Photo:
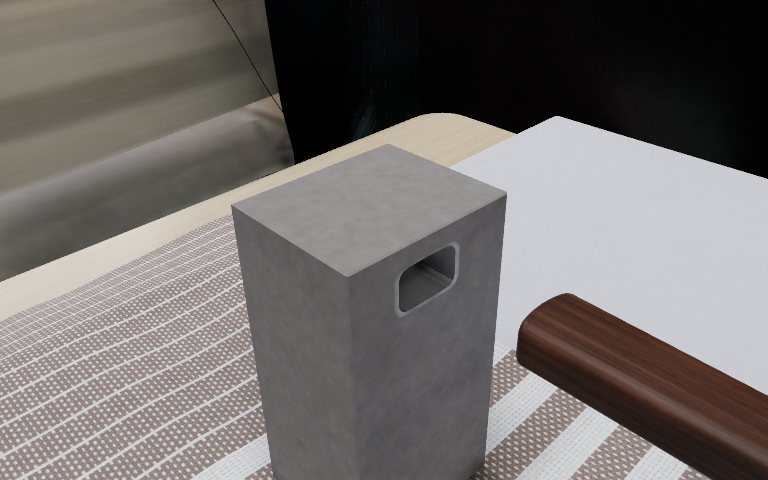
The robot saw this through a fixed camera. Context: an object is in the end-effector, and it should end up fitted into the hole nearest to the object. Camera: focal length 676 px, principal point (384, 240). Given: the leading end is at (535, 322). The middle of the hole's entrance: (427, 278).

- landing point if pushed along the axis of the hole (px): (426, 263)
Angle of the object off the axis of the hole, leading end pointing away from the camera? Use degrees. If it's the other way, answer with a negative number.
0.0
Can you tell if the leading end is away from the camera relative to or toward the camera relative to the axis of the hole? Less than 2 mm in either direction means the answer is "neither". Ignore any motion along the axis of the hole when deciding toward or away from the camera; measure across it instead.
toward
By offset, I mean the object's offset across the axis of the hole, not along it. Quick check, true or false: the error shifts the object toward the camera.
True
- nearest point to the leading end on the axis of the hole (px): (535, 338)
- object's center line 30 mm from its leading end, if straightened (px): (691, 407)
